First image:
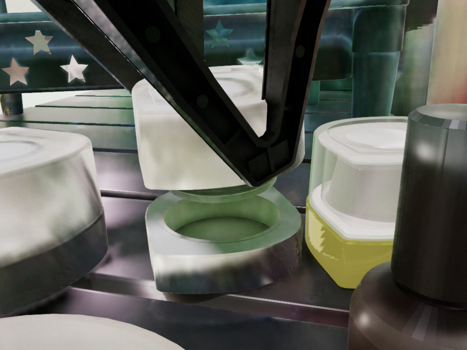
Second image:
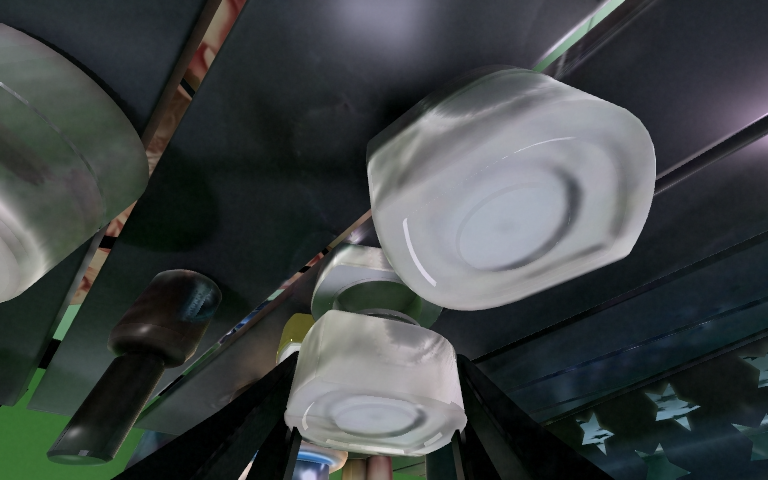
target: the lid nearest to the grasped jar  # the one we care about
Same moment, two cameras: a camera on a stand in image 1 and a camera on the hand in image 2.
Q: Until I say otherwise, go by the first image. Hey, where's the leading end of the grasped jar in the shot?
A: (221, 176)

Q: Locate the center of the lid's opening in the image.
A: (221, 212)

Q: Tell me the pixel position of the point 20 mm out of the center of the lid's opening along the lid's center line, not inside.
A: (219, 153)

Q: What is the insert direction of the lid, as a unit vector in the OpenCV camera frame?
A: [0.03, 0.94, 0.33]

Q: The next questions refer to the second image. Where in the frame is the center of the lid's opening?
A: (377, 311)

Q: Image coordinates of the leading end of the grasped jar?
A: (377, 338)

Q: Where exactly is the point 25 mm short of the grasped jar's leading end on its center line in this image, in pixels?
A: (375, 409)

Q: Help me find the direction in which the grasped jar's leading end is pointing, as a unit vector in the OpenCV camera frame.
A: [0.01, -0.58, 0.81]

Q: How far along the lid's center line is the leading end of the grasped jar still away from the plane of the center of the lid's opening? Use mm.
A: 13 mm

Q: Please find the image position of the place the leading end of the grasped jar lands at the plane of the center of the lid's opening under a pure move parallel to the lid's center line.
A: (376, 311)

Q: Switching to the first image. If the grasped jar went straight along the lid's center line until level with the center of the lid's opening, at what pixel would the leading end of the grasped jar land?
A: (222, 212)

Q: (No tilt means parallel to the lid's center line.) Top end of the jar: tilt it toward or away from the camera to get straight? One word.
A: away

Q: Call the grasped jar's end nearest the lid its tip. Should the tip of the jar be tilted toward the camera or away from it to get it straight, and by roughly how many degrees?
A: Toward the camera, 5°
